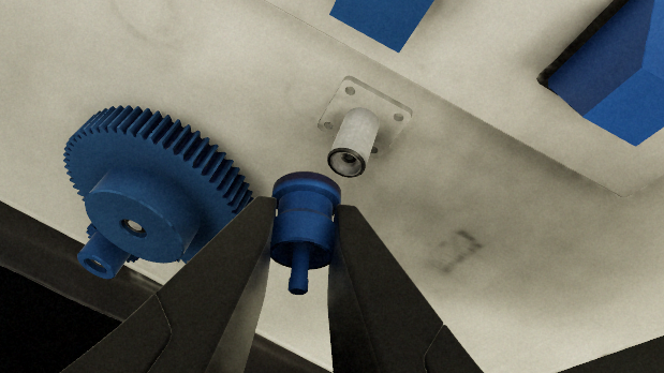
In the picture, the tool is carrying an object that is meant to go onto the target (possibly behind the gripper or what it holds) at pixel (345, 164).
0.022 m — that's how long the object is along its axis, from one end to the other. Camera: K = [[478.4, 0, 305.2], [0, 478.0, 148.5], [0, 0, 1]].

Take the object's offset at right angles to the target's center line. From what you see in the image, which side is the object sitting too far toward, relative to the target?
The left
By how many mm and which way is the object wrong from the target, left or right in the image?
5.4 mm left
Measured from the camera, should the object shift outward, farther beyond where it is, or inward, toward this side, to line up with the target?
Inward
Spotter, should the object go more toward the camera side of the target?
Yes
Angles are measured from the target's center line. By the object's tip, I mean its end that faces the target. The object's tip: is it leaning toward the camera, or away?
toward
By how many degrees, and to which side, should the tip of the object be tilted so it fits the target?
15° to the right
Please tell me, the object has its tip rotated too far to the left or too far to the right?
Too far to the left.
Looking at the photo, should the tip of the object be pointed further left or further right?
It should be pointed further right.
